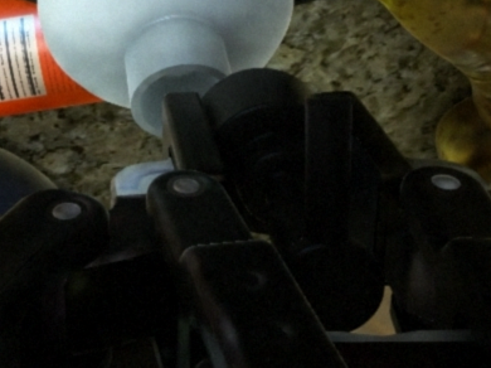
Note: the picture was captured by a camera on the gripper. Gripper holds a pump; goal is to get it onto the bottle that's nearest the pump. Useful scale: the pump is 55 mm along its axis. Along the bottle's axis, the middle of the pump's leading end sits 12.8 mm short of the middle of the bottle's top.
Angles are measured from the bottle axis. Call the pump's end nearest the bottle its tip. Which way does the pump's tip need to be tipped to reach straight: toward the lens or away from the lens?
Toward the lens, by 22°.

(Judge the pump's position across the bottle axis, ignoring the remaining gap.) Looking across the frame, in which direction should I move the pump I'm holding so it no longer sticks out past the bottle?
To the left.

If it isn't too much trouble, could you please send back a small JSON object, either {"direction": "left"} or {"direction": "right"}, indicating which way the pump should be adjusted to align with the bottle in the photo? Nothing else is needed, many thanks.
{"direction": "left"}

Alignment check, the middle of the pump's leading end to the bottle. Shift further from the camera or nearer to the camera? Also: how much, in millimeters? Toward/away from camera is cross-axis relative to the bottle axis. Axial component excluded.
1 mm further

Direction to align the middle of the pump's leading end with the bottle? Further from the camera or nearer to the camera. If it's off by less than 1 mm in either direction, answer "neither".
Further

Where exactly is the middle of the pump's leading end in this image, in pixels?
[257, 128]

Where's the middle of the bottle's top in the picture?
[183, 103]

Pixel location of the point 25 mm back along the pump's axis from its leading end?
[283, 188]

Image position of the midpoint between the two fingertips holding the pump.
[255, 131]

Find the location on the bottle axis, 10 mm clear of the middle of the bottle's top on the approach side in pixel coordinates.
[190, 136]

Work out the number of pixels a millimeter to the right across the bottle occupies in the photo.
4.5

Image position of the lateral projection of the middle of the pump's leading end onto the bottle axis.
[192, 146]

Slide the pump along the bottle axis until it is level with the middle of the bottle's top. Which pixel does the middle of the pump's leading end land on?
[244, 85]
